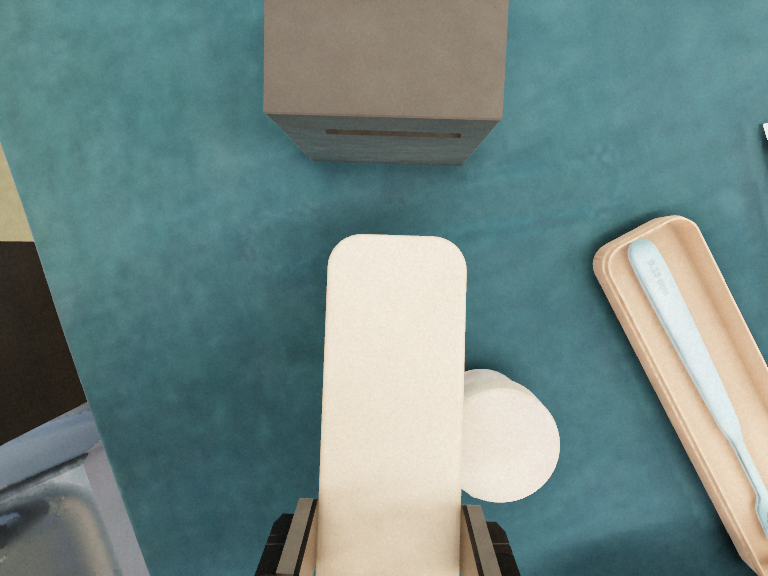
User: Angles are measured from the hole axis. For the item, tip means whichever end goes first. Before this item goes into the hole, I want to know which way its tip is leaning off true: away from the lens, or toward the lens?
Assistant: Away from the lens
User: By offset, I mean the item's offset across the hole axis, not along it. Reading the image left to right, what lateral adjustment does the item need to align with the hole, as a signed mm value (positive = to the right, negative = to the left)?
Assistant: -3.2 mm
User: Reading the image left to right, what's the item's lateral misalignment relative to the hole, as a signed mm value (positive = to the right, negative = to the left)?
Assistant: +3.2 mm
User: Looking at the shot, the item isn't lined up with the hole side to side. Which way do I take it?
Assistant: Left
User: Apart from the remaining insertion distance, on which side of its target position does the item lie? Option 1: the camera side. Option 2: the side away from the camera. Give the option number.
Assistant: 1
